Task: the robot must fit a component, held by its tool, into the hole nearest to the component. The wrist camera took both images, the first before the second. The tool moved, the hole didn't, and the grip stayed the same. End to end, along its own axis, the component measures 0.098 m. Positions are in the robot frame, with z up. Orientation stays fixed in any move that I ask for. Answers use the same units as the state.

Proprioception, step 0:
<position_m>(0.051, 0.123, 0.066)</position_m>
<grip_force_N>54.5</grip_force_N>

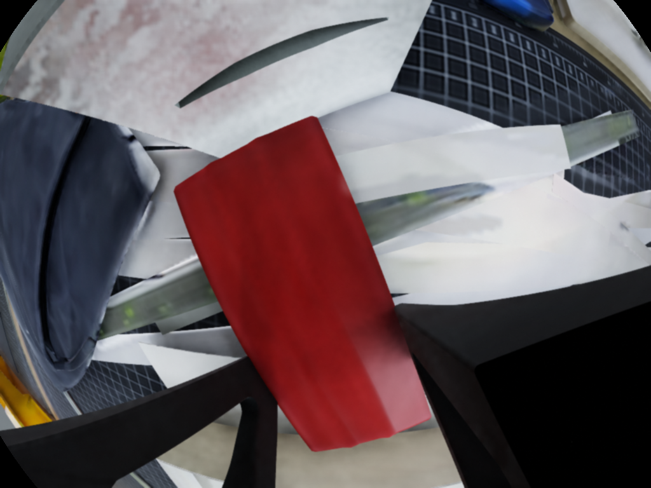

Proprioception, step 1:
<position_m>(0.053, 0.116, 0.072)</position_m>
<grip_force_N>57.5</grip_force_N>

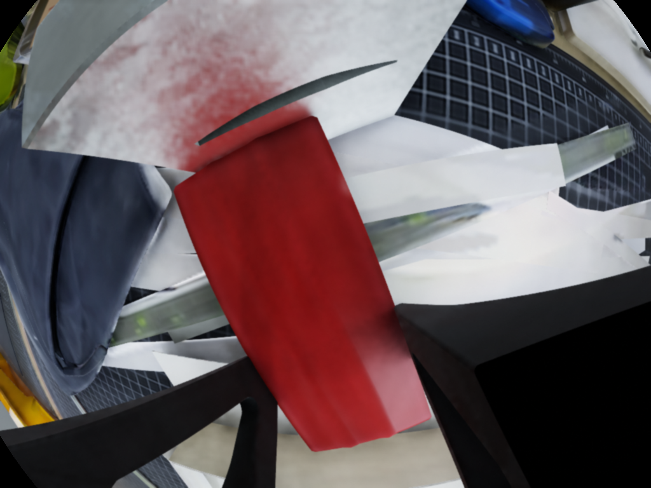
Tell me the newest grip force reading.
57.5 N

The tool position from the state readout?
(0.053, 0.116, 0.072)
